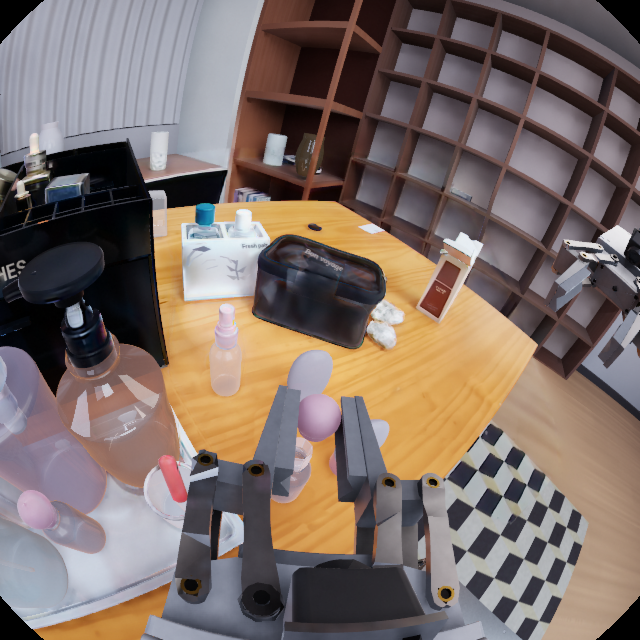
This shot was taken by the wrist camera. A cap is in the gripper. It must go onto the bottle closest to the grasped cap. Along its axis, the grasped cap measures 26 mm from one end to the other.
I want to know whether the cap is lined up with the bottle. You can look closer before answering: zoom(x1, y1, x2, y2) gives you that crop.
zoom(240, 360, 350, 470)
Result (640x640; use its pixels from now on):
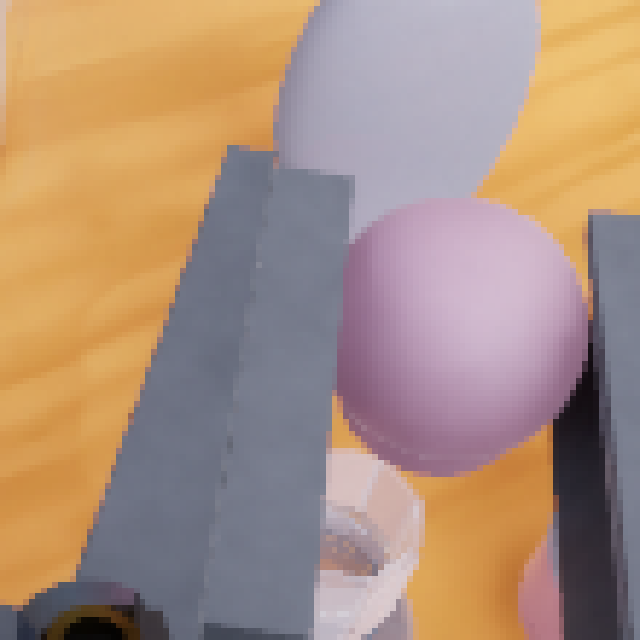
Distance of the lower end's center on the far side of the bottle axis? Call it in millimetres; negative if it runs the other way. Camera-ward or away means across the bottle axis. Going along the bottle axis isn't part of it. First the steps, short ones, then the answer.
Lower end at (433, 392), bottle at (348, 514)
Gap along the axis ≈ 28.8 mm
Pushed straight on, it lands at (378, 511)
Its miss has a component of 14.7 px to the far side
Scale that way ≈ 7.64 px/mm
Offset = 14.7 / 7.64 = 1.9 mm
=> 1.9
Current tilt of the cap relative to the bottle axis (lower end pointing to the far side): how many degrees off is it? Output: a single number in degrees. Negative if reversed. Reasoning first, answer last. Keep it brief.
If it were straight, the cap would be seen about 32° from end-on
It's seen about 30° from end-on
Its top leans 32 - 30 = 2° to the near side, so its lower end points to the far side
=> 2
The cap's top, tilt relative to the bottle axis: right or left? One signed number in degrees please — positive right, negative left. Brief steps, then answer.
Lower end at (433, 392)
20 mm back along its center line: (466, 290)
If it were straight, that would be at (480, 288)
The difference has a component of 11.9 px left
At about 10.99 px/mm, that's 11.9 / 10.99 = 1.1 mm
Its top leans asin(1.1 / 20) = 3° that way, so its lower end points right
=> -3
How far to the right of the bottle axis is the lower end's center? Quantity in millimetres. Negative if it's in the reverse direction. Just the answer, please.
2.9
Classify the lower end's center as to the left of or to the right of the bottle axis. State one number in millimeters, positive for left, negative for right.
-2.9
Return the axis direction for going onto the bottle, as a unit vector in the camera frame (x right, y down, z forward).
[-0.23, 0.76, 0.61]
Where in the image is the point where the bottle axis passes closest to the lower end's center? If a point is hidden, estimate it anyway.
(399, 395)
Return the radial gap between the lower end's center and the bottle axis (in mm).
3.5
